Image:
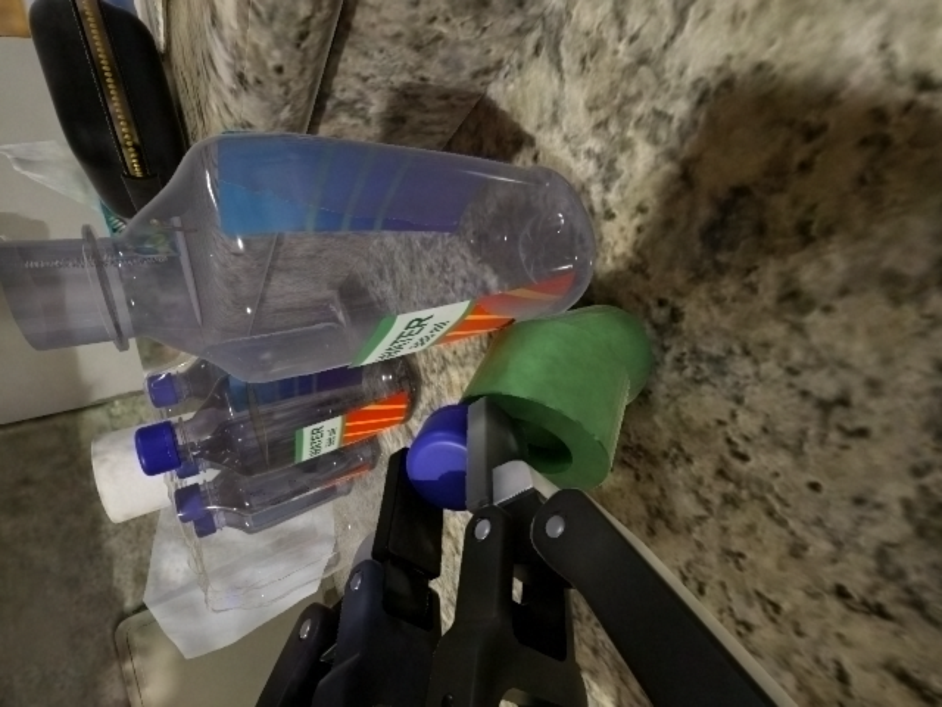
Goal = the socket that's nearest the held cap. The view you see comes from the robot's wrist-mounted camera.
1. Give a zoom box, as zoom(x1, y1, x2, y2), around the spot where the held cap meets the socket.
zoom(310, 250, 600, 540)
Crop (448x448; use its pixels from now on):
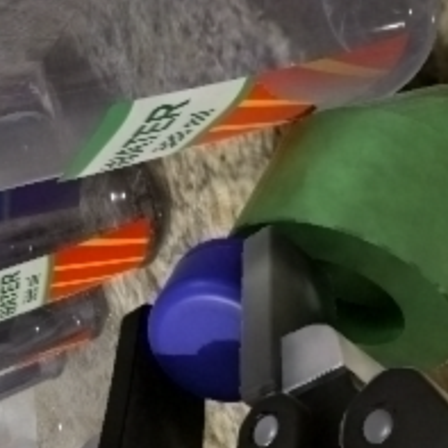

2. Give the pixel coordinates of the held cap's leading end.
x=236, y=297

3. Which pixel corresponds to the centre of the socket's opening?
x=333, y=303

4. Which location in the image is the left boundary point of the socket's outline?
x=268, y=272

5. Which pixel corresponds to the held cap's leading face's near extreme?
x=256, y=241

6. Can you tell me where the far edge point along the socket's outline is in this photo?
x=317, y=331

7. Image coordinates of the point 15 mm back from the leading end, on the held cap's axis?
x=218, y=338

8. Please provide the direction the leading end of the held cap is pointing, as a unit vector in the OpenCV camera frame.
[0.23, -0.36, 0.91]

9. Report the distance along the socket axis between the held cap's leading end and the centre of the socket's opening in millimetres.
9.5 mm

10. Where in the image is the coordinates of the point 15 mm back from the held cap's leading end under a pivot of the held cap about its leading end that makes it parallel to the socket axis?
x=207, y=355

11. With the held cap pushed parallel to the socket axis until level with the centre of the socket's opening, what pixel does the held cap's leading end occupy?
x=253, y=264

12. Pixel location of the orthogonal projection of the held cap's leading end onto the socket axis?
x=319, y=339

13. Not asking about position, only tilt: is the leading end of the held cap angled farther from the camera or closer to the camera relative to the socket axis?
farther

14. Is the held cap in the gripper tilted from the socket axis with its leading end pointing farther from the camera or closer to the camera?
farther
